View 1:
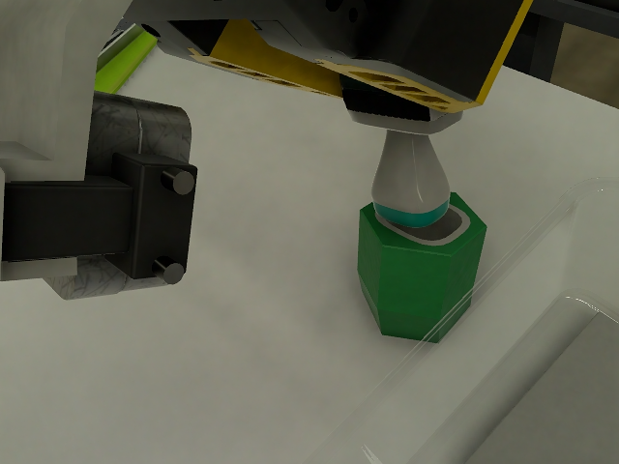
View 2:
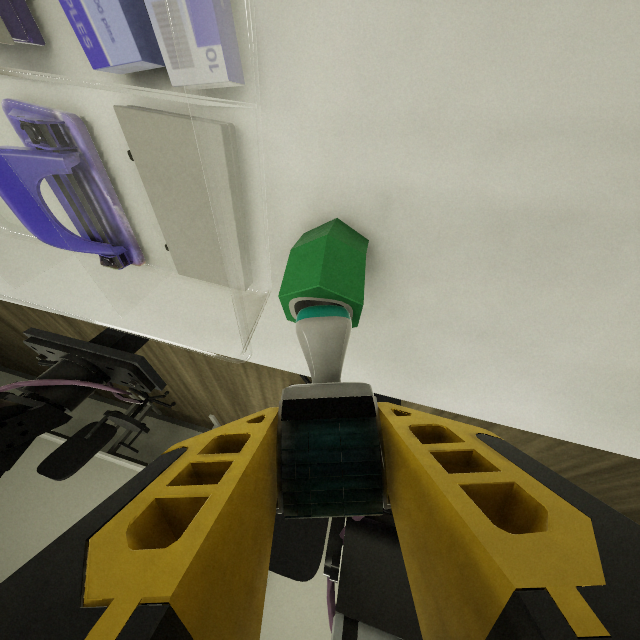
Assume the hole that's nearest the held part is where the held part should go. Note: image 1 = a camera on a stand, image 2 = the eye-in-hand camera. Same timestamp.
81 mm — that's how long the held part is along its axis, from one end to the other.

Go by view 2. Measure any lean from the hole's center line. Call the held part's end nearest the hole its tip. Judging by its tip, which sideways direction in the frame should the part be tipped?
Right
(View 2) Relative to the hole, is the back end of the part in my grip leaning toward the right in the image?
Yes
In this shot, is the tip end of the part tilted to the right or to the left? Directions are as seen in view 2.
It's tilted to the left.
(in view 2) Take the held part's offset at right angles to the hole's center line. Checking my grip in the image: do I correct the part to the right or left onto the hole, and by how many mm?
Left, 1.0 mm
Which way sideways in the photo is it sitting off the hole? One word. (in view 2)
right
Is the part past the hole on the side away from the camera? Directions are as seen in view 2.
No
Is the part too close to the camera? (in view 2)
Yes.
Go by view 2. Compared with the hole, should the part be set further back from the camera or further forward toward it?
Further back
